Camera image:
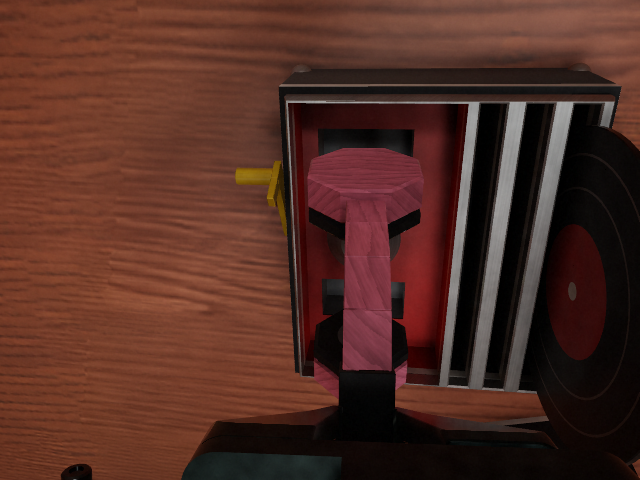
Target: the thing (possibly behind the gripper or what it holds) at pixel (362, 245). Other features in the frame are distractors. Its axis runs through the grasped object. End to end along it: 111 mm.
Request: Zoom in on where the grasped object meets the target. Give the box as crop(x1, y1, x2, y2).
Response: crop(220, 100, 520, 400)
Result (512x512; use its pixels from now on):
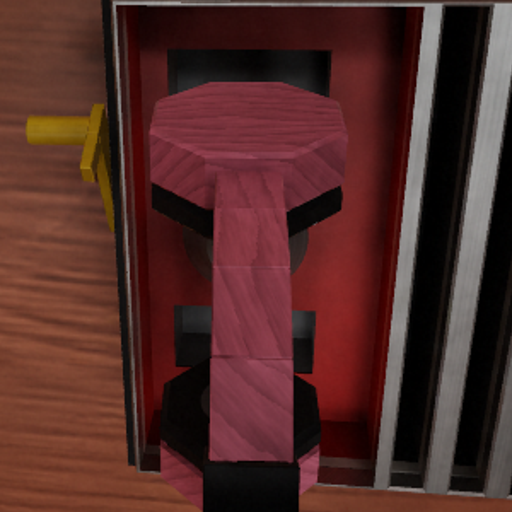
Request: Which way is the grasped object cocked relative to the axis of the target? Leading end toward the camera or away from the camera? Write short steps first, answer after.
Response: If it were straight, the grasped object would be seen about 28° from end-on
It's seen about 32° from end-on
Its rear end leans 32 - 28 = 4° away from the camera, so its leading end points toward the camera
Final answer: Toward
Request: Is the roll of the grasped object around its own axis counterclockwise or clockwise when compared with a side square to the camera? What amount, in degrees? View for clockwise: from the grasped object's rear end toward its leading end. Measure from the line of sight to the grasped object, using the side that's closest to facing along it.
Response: Clockwise, 2 degrees
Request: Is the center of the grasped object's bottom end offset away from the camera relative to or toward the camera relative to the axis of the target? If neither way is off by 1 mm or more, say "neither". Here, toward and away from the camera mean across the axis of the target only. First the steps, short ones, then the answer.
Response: Leading end at (241, 262), target at (243, 248)
Gap along the axis ≈ 12.3 mm
Pushed straight on, it lands at (243, 242)
Its miss has a component of 5.1 px toward the camera
Scale that way ≈ 3.0 px/mm
Offset = 5.1 / 3.0 = 1.7 mm
Final answer: Toward
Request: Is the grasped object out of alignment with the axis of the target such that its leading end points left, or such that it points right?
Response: Left
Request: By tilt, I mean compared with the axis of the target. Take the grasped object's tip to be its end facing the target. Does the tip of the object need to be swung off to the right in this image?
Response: Yes.
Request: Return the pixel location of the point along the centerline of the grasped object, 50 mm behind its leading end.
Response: (243, 375)
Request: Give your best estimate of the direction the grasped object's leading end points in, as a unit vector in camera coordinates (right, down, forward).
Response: [0.06, -0.51, 0.86]
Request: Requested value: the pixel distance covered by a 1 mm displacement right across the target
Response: 3.4
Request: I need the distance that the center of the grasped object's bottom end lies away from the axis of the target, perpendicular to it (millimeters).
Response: 1.7 mm
